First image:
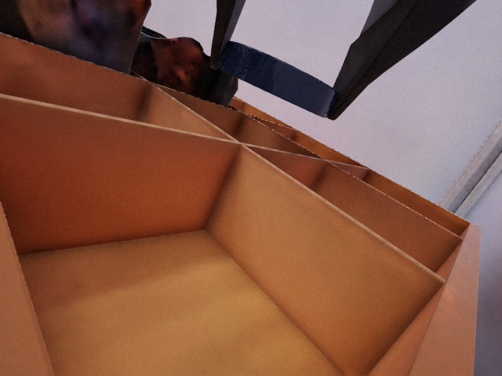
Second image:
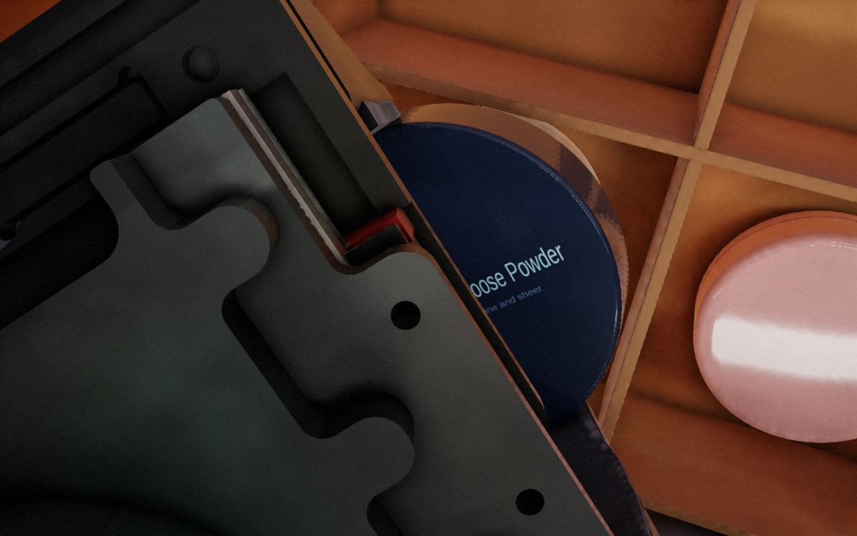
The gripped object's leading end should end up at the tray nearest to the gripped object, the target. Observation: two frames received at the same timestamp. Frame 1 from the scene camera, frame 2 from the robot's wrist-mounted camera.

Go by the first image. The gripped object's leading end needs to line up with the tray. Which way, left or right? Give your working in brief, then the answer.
Leading end at (272, 93), tray at (243, 123)
Gap along the axis ≈ 22.7 mm
Pushed straight in, it lands at (255, 132)
Its miss has a component of 14.5 px right
Scale that way ≈ 1.69 px/mm
Offset = 14.5 / 1.69 = 8.6 mm
=> Left
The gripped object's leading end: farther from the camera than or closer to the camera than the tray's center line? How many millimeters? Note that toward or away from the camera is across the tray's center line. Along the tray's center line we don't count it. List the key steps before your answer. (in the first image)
The first image: leading end at (272, 93), tray at (243, 123)
The second image: leading end at (458, 268), tray at (453, 281)
Let g be the gap along the axis, d the offset away from the first image's camera, and s the offset to the right in the first image
s ≈ 8.6 mm
In the first image it looks 20.8 mm out along the axis: 0.99 g + 0.13 d = 20.8
In the second image it looks -2.7 mm out along the axis: 0.49 g + 0.75 d - 0.45 s = -2.7
Solving: g = 22.8 mm, d = -13.3 mm
=> Closer, 13.3 mm
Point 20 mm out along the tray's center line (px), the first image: (256, 91)
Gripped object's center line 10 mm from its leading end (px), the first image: (280, 75)
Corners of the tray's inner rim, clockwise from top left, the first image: (152, 83), (244, 113), (325, 159), (241, 142)
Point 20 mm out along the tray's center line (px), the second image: (427, 322)
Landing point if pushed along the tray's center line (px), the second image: (485, 225)
